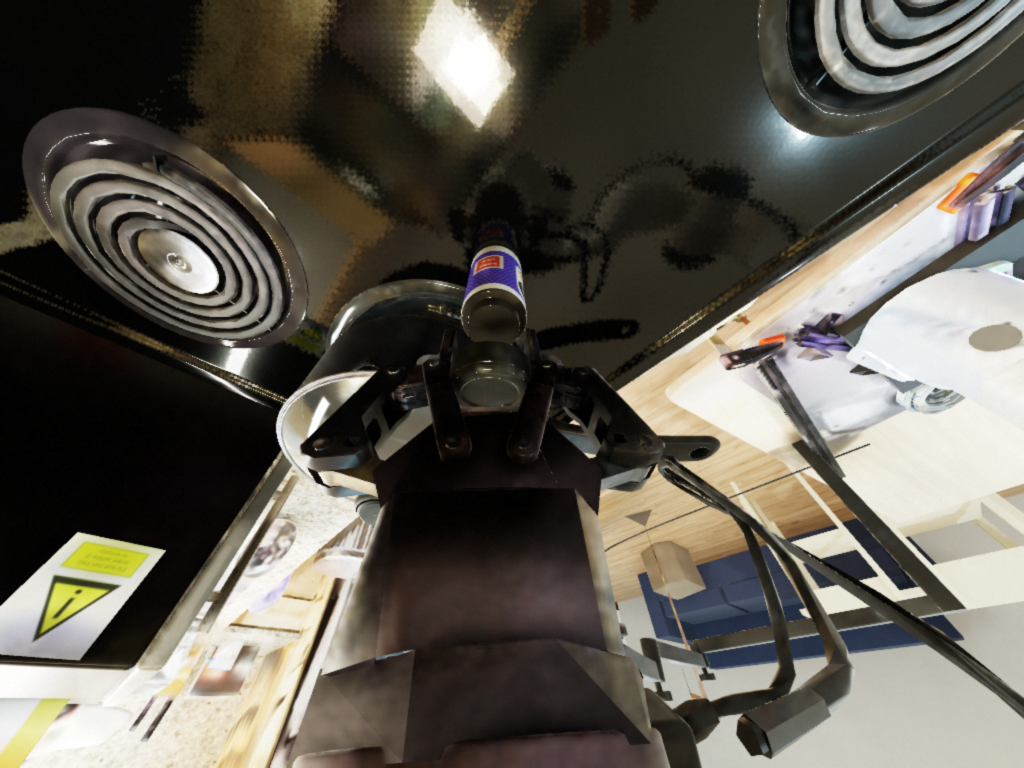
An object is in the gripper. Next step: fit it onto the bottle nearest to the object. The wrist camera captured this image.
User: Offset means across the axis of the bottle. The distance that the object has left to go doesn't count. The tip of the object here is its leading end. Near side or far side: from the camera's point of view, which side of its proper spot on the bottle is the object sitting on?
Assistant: Far side
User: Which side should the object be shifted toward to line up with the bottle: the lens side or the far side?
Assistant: the lens side
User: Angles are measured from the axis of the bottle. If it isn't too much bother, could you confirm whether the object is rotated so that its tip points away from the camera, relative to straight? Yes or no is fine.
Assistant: No
